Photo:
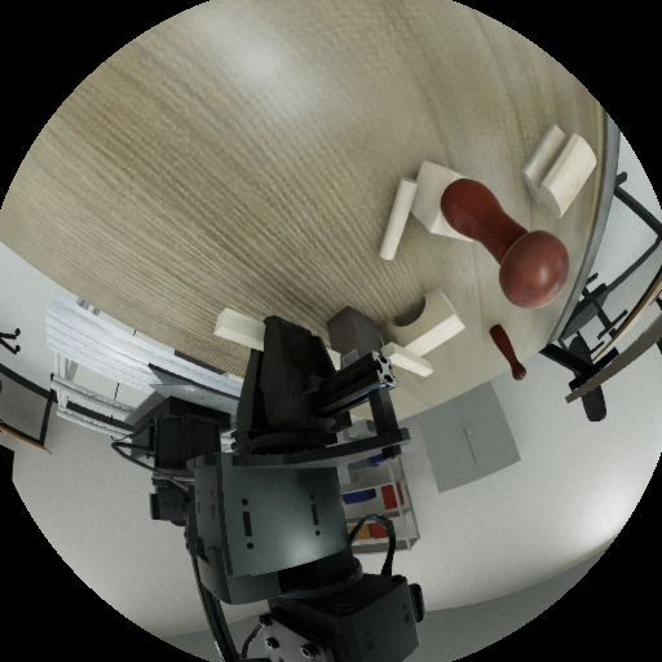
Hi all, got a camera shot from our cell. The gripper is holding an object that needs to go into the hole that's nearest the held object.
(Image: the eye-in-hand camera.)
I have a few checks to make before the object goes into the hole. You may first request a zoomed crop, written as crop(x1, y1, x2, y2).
crop(290, 300, 420, 430)
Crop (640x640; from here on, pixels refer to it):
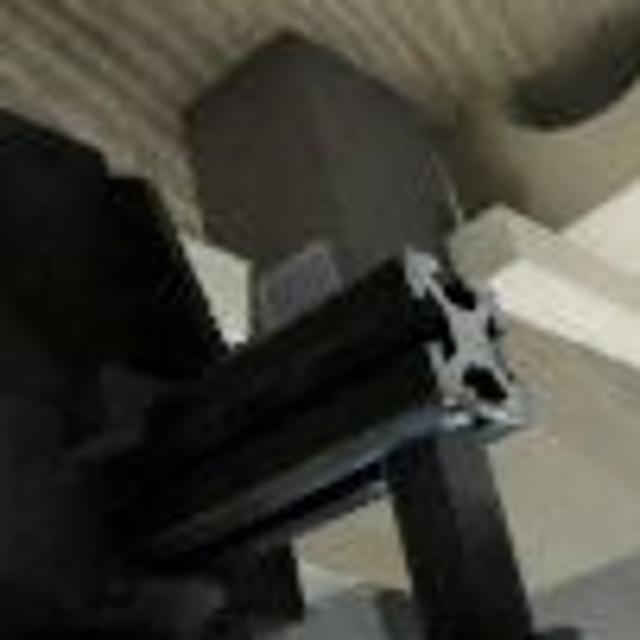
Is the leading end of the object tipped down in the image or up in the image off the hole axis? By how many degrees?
Unclear from this view: probably between 21° up and 7° down. A closer look or another angle would help.
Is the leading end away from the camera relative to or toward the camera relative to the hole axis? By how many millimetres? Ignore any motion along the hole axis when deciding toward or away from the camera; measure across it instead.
toward, 2.9 mm
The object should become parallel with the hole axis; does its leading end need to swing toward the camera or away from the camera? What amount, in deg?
Hard to tell from this view: somewhere between 13° toward and 15° away. A closer look or another angle would help.
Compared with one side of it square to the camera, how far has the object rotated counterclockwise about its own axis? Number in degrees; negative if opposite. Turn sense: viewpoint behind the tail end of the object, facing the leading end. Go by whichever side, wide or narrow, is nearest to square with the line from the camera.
26
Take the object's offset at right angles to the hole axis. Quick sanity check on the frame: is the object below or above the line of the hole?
Below
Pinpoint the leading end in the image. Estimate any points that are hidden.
[220, 308]
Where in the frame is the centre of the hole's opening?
[300, 302]
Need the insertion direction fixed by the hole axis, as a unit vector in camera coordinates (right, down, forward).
[0.71, 0.32, 0.63]
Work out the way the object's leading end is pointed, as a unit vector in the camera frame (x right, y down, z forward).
[0.71, 0.33, 0.62]
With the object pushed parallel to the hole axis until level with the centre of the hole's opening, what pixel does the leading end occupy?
[306, 336]
